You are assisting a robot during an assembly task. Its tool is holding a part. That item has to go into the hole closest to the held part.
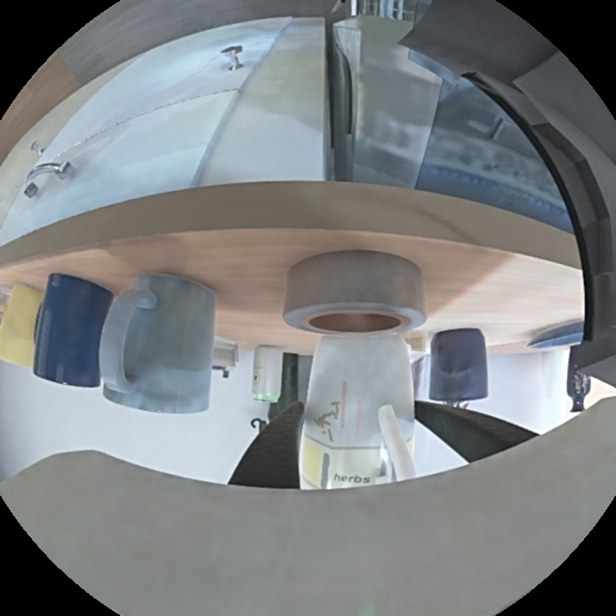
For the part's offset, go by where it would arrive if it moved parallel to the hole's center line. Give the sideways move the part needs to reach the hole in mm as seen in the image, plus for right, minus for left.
-4 mm

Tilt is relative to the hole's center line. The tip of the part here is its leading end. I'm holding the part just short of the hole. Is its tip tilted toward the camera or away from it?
Toward the camera.

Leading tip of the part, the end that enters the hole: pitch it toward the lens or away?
Away
